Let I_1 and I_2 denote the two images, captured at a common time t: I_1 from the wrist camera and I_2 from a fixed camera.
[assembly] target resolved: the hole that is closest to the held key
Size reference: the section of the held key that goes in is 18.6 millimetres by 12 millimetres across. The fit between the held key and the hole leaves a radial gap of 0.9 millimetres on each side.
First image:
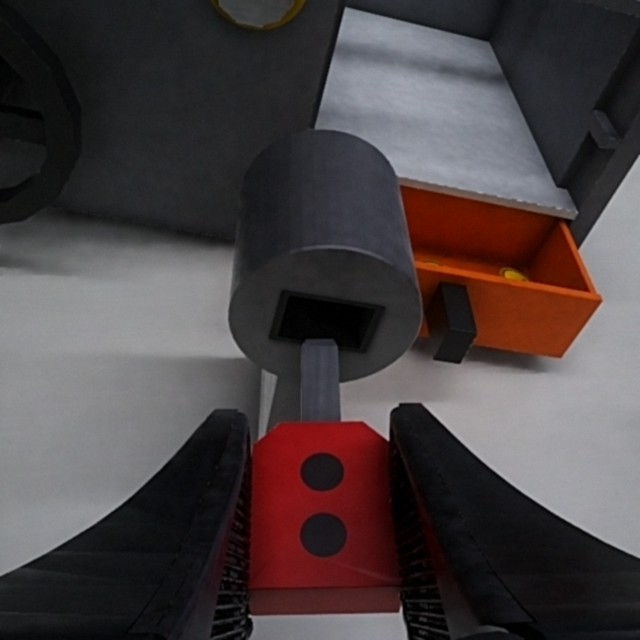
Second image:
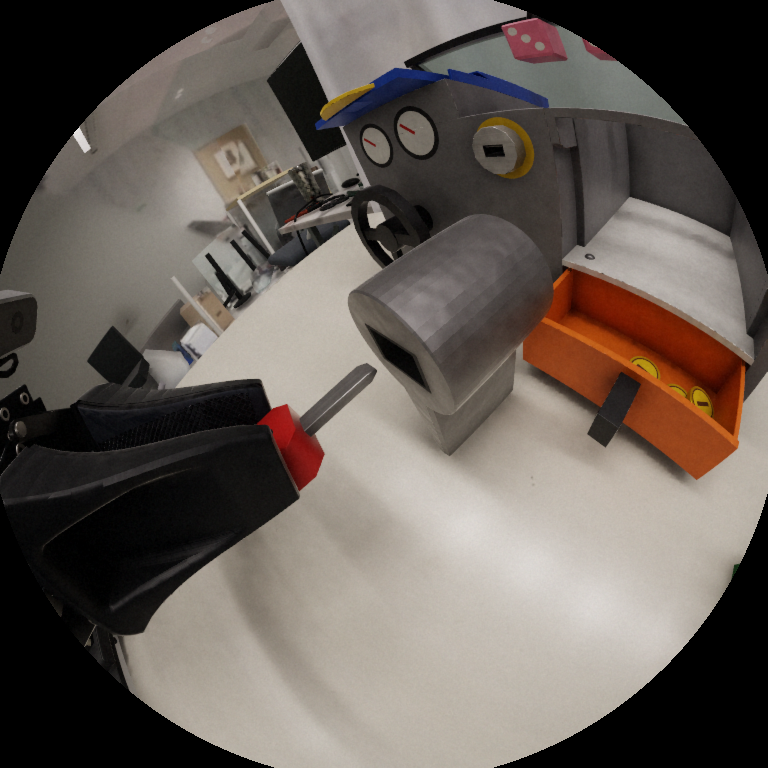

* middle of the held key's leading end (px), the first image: (319,340)
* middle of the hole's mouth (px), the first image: (325,323)
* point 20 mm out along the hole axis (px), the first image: (328,389)
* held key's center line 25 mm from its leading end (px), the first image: (321,434)
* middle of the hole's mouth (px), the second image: (397,357)
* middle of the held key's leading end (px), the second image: (372,366)
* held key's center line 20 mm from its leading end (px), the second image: (320,413)
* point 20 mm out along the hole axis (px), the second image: (344,402)
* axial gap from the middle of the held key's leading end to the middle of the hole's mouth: 7.3 mm
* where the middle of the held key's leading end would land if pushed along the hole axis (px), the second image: (391,350)
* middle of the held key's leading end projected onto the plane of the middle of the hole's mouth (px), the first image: (318,317)
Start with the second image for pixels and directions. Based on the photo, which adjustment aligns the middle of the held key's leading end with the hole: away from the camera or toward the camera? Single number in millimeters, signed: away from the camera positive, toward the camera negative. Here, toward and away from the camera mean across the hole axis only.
-0.5
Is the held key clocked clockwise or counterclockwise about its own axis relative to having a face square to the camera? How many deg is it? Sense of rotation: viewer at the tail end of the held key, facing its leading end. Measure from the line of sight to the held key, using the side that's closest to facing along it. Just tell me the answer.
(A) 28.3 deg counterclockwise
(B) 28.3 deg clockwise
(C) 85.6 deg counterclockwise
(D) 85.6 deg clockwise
B
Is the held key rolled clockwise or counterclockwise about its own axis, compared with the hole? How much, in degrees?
counterclockwise, 14.3 deg
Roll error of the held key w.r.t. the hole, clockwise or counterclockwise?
counterclockwise
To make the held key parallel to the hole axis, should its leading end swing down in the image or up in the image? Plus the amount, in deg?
down, 1.4 deg
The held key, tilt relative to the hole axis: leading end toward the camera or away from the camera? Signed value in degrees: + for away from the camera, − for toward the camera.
-1.5
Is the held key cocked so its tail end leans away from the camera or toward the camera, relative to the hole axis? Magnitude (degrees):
away, 1.5 deg
